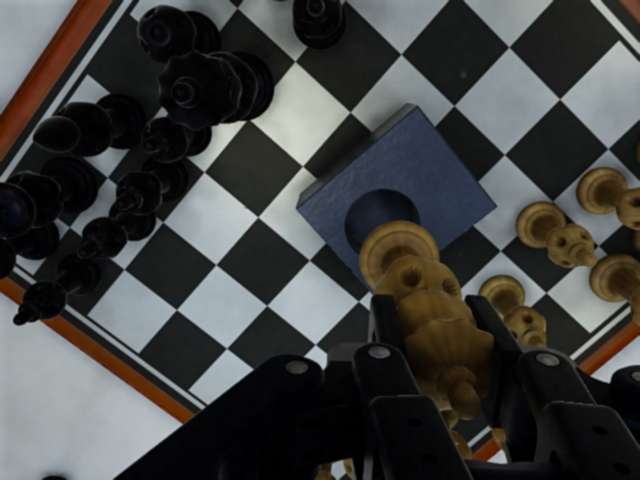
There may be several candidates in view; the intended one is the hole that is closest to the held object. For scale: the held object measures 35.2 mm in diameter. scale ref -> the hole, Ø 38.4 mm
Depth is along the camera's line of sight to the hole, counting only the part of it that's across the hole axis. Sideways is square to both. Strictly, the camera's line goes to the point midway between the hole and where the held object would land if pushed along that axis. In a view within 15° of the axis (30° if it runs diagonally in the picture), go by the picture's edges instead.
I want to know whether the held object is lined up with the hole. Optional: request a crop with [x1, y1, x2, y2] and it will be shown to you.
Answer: [190, 130, 540, 480]
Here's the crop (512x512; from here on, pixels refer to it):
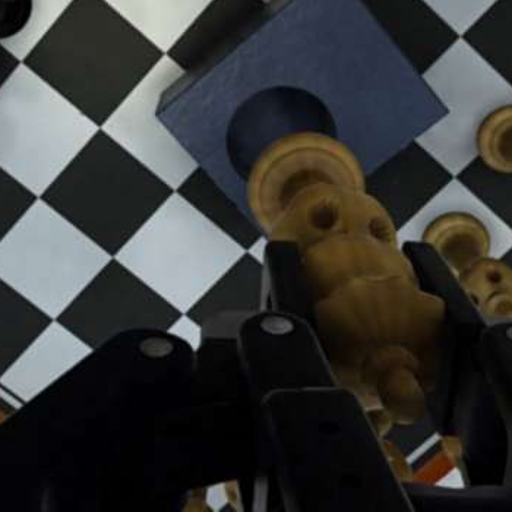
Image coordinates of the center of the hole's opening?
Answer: [281, 141]
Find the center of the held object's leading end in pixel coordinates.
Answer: [304, 187]
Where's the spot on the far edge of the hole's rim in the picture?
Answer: [299, 190]
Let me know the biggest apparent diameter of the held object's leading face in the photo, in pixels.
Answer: 115
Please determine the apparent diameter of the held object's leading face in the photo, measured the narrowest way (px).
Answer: 108
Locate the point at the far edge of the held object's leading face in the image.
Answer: [323, 237]
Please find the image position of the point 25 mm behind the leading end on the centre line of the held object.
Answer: [315, 214]
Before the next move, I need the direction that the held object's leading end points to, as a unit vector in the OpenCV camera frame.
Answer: [0.03, -0.26, 0.96]
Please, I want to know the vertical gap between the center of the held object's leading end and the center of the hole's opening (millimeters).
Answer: 33.3
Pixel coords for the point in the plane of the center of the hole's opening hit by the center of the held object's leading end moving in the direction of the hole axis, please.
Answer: [293, 156]
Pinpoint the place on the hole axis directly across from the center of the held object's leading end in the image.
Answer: [291, 169]
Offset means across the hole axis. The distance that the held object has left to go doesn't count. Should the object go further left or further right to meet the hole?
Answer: left
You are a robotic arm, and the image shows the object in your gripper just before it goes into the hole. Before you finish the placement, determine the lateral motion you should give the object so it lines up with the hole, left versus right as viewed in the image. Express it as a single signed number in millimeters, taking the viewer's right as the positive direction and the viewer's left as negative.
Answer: -1.9 mm
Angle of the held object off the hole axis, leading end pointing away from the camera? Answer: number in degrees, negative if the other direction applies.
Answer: 1
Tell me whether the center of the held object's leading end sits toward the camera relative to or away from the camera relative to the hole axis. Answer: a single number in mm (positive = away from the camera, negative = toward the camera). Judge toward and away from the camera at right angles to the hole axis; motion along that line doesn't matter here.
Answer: 6.7
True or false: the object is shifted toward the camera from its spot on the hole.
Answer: False
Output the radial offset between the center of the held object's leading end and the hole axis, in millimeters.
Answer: 7.0
